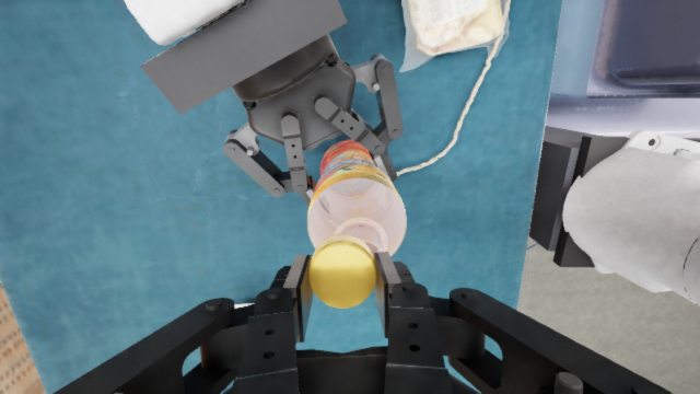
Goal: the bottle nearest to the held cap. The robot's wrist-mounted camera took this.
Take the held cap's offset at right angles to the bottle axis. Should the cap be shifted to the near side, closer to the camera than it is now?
No
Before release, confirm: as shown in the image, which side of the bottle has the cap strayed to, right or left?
Left
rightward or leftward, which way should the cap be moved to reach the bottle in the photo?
rightward
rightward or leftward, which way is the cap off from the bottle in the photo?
leftward
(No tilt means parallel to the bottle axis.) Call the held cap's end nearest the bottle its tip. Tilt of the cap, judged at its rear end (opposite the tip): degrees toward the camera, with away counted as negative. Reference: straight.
16°
